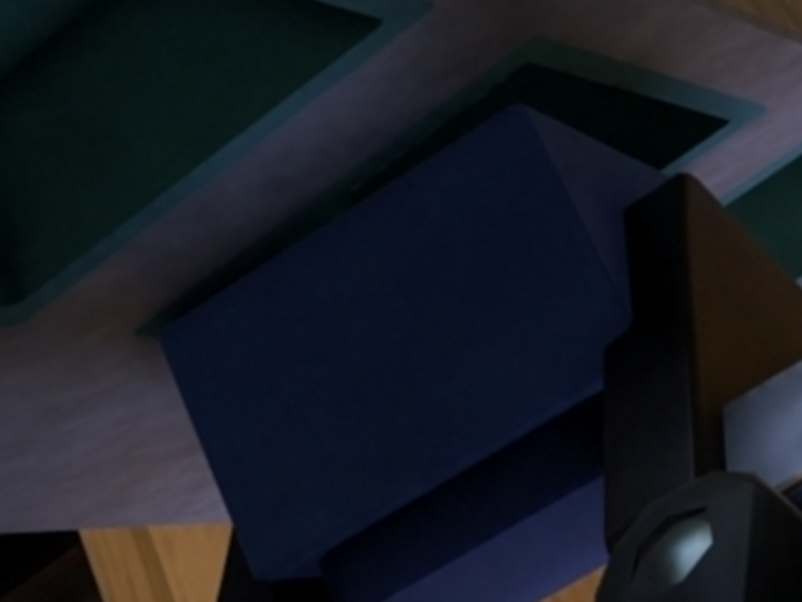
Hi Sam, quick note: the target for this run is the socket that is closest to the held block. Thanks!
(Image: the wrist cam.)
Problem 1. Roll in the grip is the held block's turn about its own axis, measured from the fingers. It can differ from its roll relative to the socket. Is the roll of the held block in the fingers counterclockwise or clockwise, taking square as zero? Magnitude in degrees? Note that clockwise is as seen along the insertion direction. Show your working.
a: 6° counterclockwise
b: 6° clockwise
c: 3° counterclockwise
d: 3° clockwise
Across its leading end, its midline runs from (264, 355) to (606, 141)
Square in the fingers, that would run from (275, 357) to (596, 137)
So it's rolled about 6° clockwise
=> b
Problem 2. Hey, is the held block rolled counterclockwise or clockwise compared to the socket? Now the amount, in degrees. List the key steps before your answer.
Across its leading end, its midline runs from (264, 355) to (606, 141)
Matched to the socket, that would run from (277, 357) to (595, 137)
So it's rolled about 7° clockwise
=> clockwise, 7°
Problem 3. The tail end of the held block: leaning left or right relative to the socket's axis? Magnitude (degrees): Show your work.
Leading end at (430, 251)
20 mm back along its center line: (544, 494)
If it were straight, that would be at (548, 493)
The difference has a component of 3.7 px left
At about 14.19 px/mm, that's 3.7 / 14.19 = 0.3 mm
Its tail end leans asin(0.3 / 20) = 1° that way, so its leading end points right
=> left, 1°
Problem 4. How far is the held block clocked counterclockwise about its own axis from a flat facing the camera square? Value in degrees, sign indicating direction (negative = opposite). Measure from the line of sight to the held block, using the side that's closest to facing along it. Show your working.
Across its leading end, its midline runs from (264, 355) to (606, 141)
Square to the camera, that would run from (237, 342) to (622, 160)
So it's rolled about 20° counterclockwise
=> 20
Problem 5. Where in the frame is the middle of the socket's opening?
(465, 215)
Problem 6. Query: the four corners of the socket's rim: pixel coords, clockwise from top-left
(174, 319), (525, 60), (733, 121), (419, 337)
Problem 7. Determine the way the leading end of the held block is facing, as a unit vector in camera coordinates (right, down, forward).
[-0.39, -0.82, 0.41]
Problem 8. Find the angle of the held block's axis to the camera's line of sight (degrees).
71°
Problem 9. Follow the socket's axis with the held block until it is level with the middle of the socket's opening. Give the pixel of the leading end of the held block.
(422, 235)
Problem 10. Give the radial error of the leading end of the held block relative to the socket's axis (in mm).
3.6 mm
